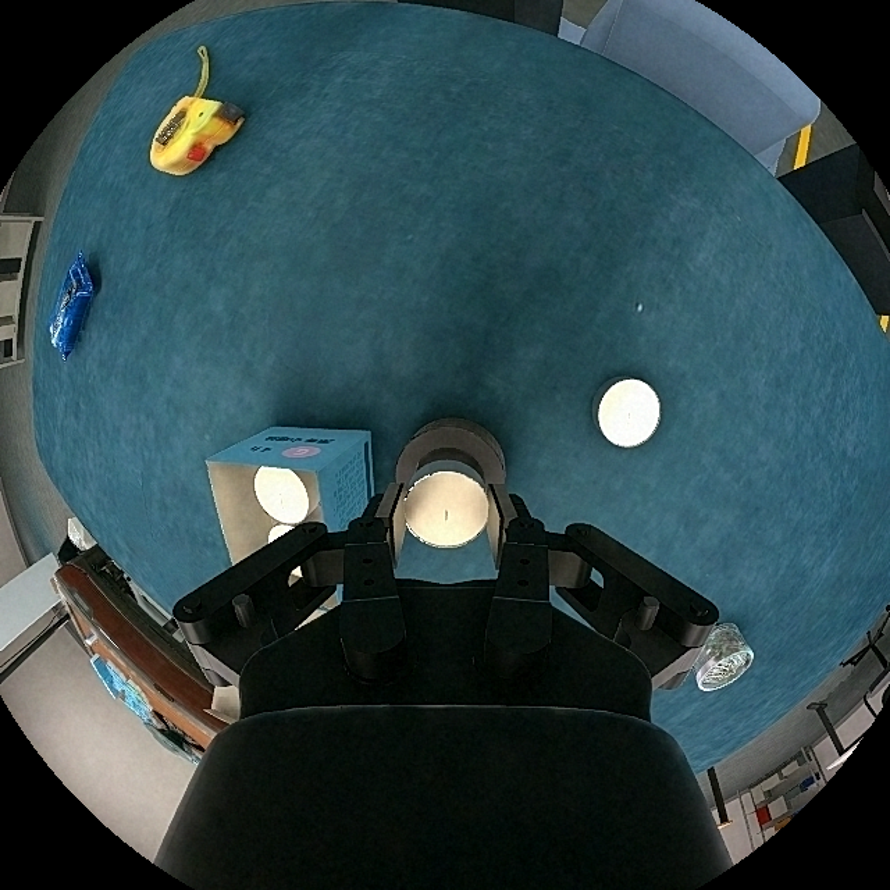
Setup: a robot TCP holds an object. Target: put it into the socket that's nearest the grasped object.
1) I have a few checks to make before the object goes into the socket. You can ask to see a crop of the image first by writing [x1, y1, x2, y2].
[370, 400, 540, 570]
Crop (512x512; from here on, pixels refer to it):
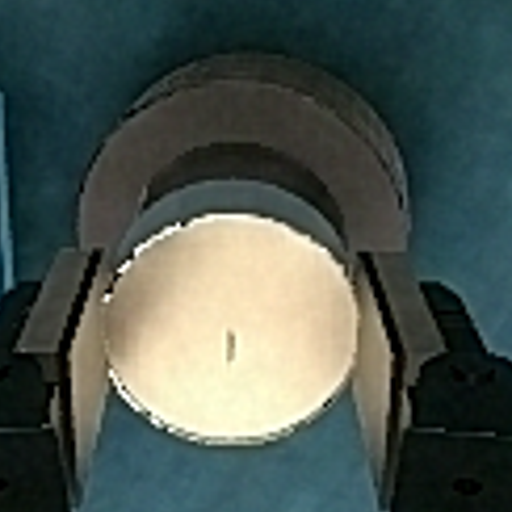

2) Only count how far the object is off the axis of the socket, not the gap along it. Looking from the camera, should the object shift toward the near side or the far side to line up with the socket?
Far side

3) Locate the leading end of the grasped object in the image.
(231, 291)

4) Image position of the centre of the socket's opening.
(238, 245)

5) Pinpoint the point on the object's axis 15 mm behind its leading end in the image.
(231, 336)

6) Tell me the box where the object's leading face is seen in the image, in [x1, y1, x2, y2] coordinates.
[110, 177, 351, 394]

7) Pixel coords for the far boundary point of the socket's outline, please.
(208, 335)

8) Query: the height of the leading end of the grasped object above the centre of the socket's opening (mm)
27.7 mm

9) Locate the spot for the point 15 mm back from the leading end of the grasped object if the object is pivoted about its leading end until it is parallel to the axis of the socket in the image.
(216, 336)

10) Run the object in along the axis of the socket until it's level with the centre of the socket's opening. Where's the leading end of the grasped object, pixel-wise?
(252, 224)
